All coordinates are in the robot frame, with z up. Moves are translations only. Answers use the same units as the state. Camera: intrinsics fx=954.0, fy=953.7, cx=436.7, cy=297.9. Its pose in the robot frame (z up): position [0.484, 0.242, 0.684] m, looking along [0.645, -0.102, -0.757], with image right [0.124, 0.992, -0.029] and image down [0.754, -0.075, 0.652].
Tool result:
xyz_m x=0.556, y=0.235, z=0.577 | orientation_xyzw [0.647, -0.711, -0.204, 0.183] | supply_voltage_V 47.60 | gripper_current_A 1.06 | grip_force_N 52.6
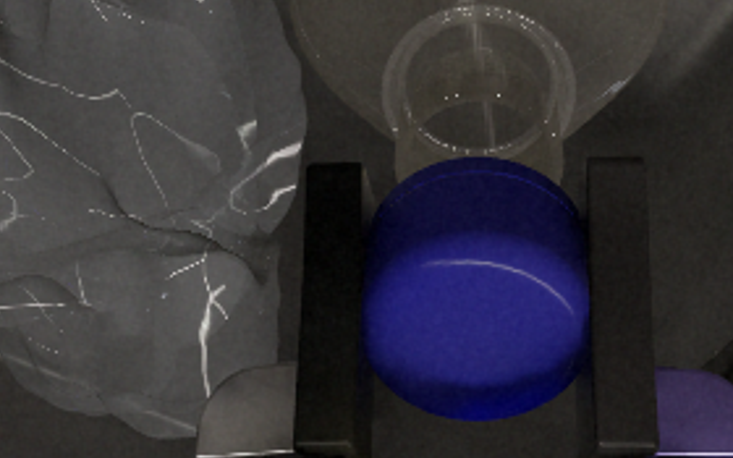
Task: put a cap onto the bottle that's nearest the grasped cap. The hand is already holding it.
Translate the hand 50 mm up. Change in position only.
x=0.000, y=0.000, z=0.050

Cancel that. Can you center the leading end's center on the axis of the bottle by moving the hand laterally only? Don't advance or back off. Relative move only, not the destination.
x=-0.002, y=0.001, z=0.000
